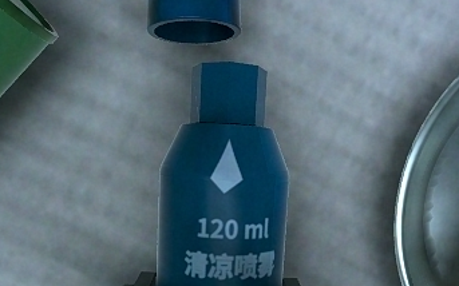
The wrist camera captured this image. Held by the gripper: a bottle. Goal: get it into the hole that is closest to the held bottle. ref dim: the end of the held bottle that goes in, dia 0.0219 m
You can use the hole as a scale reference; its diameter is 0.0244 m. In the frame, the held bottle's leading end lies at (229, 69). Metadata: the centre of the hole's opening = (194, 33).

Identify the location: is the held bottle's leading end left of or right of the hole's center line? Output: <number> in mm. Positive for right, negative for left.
11

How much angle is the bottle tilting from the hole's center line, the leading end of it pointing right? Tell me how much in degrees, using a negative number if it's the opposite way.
3

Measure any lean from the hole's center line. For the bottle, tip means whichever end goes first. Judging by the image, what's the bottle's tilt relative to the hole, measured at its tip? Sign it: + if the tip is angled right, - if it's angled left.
3°
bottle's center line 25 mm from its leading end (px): (225, 149)
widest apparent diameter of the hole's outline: 80 px
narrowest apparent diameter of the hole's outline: 22 px
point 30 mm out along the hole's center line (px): (195, 131)
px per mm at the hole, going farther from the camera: 0.9
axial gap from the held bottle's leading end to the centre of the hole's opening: 11 mm
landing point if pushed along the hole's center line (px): (229, 33)
